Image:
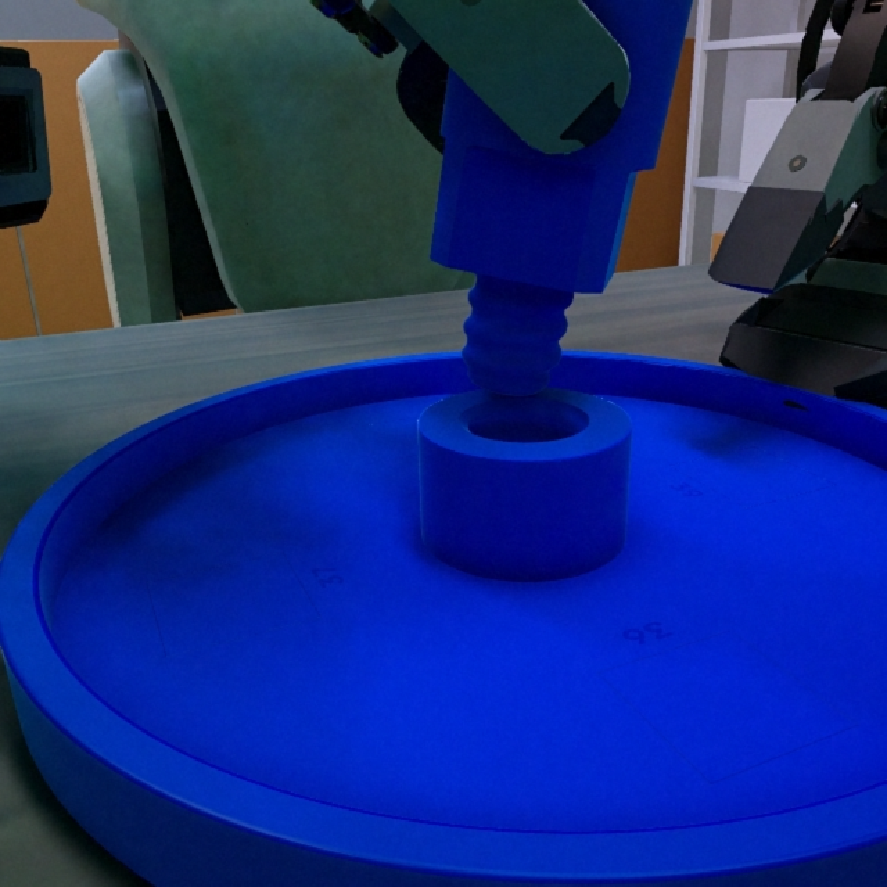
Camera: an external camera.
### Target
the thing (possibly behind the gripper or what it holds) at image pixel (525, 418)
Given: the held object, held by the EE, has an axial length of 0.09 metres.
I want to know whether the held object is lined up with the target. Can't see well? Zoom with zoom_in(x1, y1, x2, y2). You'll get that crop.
zoom_in(340, 90, 700, 450)
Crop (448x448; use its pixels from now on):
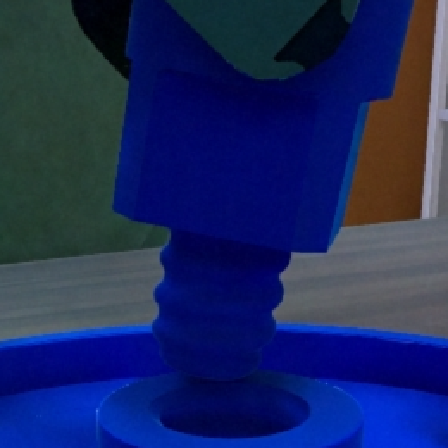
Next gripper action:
Tilt the held object's top 10° left, pivoting on its lower end. Move the held object 4.1 mm right and 16.5 mm towards the camera. Then push it straight in.
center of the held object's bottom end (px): [207, 365]
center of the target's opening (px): [231, 408]
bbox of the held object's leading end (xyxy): [158, 348, 256, 383]
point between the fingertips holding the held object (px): [336, 58]
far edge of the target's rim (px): [230, 382]
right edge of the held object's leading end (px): [256, 373]
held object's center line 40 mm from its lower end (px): [249, 135]
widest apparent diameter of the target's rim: 159 px
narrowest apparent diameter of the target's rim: 54 px
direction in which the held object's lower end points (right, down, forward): [-0.14, 0.91, 0.38]
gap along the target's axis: 2.1 mm
